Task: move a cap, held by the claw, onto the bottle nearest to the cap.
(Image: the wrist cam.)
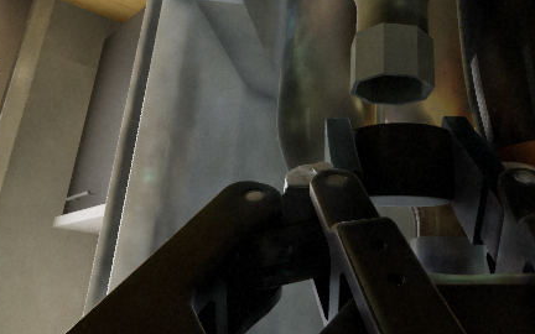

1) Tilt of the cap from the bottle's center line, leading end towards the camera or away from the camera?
Towards

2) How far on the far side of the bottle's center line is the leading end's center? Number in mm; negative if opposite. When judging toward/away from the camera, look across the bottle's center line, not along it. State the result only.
4

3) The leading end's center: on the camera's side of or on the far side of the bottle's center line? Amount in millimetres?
Far side, 4 mm

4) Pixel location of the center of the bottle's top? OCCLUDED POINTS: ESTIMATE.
(391, 91)

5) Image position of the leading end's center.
(399, 134)

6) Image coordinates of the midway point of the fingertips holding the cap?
(392, 147)

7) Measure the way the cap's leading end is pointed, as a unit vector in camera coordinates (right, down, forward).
[0.03, -0.95, 0.30]

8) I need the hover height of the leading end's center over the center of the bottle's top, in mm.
12 mm

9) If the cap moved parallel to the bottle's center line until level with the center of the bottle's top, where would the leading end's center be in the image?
(398, 96)

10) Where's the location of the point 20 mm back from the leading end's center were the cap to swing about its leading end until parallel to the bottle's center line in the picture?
(400, 201)
